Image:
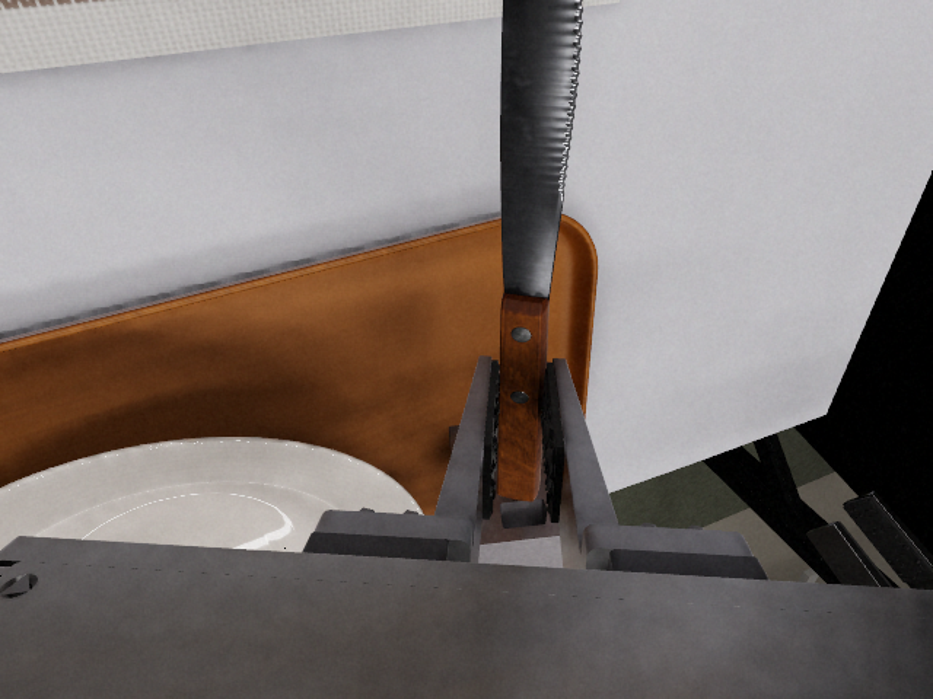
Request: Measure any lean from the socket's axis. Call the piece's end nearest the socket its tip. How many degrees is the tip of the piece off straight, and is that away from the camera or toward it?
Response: 6°, away from the camera
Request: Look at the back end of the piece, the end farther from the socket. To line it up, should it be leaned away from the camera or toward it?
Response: Away
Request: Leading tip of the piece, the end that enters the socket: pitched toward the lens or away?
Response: Away
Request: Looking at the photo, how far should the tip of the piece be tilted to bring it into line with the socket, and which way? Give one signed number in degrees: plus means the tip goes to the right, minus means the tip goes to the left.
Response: 3°
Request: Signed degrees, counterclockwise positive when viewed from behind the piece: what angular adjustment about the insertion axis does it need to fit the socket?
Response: +18
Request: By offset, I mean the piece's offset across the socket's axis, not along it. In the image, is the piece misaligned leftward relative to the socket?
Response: Yes
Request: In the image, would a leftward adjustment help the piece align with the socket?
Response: No
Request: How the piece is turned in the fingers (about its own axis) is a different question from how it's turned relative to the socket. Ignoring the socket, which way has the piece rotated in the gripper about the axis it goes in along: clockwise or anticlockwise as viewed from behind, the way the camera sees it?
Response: clockwise
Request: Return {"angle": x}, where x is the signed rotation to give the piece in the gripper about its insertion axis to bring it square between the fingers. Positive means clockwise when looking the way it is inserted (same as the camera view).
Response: {"angle": -9}
